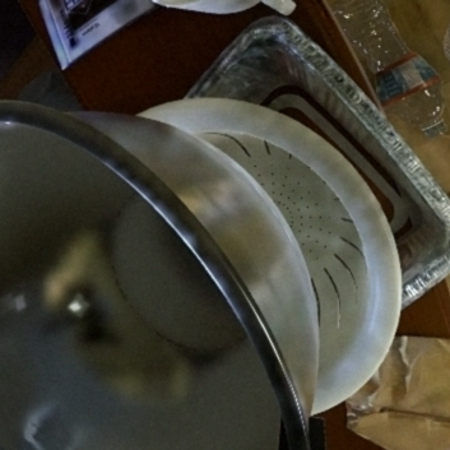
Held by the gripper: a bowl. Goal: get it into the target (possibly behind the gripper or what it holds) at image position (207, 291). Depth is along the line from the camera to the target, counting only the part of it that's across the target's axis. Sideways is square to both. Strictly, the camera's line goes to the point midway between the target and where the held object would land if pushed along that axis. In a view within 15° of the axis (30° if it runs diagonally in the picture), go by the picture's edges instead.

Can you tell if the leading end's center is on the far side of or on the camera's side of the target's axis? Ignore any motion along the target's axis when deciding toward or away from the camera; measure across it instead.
camera's side
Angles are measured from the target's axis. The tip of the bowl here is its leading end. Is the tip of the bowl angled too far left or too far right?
Too far right
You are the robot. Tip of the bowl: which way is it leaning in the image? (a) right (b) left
a
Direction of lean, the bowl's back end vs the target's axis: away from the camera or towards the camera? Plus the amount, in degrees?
1° towards
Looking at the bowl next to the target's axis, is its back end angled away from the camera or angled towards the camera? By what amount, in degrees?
1° towards
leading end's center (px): (183, 271)
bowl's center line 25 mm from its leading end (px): (163, 287)
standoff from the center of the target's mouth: 8.5 mm
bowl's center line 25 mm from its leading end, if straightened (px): (165, 289)
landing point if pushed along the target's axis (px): (189, 265)
